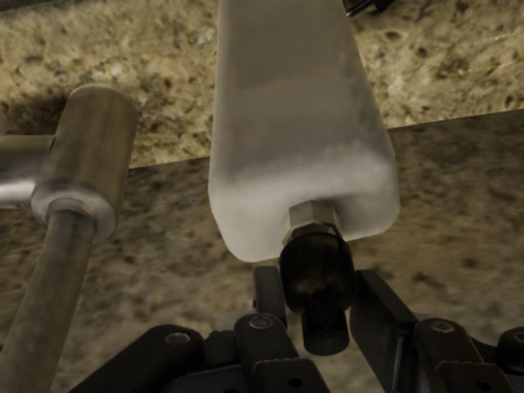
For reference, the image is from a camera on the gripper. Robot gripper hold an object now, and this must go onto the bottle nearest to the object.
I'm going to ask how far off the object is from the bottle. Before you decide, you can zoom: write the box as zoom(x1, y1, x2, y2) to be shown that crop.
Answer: zoom(210, 160, 430, 380)
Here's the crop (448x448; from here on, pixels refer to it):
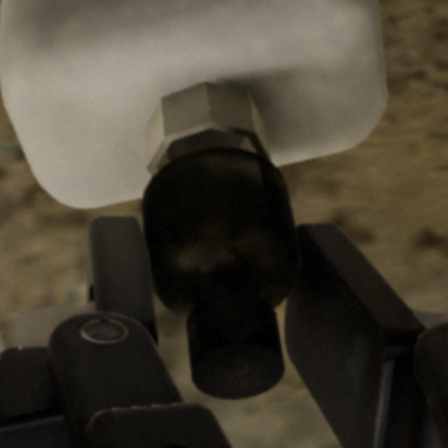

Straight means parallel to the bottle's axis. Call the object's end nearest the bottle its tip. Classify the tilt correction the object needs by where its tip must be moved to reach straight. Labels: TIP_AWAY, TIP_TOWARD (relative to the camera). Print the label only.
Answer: TIP_AWAY

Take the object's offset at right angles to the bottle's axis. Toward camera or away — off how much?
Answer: 1.9 mm away from the camera.

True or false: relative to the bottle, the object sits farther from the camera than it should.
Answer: True

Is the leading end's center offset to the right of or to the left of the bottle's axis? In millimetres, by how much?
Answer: right, 0.2 mm

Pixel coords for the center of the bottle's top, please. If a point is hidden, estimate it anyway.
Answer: (208, 165)

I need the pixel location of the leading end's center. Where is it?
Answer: (214, 200)

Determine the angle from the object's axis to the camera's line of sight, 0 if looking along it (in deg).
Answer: 52°

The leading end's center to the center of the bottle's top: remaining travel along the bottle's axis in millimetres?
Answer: 5.8 mm

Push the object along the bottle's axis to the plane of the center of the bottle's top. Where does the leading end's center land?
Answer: (210, 172)
